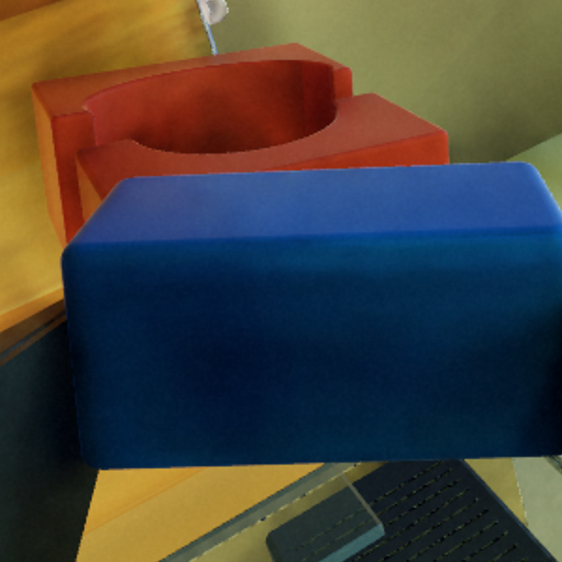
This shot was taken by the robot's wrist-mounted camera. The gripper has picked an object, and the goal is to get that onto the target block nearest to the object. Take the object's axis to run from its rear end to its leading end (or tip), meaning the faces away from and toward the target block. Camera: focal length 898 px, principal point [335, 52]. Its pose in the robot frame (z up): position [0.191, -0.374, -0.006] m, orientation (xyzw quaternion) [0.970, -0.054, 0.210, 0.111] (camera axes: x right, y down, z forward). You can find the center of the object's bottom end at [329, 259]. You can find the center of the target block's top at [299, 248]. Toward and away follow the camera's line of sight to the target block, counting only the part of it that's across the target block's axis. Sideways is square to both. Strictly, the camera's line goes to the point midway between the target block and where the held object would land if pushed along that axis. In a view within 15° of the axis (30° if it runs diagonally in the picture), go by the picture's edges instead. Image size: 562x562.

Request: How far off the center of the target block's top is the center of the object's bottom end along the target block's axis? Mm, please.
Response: 16.5 mm
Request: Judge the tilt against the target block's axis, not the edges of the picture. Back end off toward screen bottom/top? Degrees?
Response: Toward screen bottom, 18°
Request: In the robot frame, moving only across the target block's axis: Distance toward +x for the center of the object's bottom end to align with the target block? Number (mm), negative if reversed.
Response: 1.6
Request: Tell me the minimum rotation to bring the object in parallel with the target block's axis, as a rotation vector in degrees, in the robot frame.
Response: [3, 26, 0]
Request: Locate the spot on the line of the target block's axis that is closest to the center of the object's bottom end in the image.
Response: [341, 291]
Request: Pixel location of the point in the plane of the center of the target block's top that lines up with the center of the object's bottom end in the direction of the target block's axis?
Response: [288, 219]
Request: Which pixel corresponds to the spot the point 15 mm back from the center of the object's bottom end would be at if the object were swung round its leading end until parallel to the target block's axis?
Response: [376, 304]
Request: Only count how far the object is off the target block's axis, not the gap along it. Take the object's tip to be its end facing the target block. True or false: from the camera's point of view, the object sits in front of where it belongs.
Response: True
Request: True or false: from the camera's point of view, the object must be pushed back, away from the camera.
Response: True
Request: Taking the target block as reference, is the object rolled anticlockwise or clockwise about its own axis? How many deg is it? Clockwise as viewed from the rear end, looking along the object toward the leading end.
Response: clockwise, 1 deg
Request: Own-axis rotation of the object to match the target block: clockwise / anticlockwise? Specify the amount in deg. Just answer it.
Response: anticlockwise, 1 deg
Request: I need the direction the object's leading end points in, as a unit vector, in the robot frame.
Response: [0.44, -0.06, -0.90]
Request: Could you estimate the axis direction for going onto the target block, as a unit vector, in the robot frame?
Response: [0.00, 0.00, -1.00]
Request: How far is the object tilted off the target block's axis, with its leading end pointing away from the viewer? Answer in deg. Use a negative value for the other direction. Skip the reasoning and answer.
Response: 19
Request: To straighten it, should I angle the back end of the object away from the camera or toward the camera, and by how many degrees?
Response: Away from the camera, 19 degrees
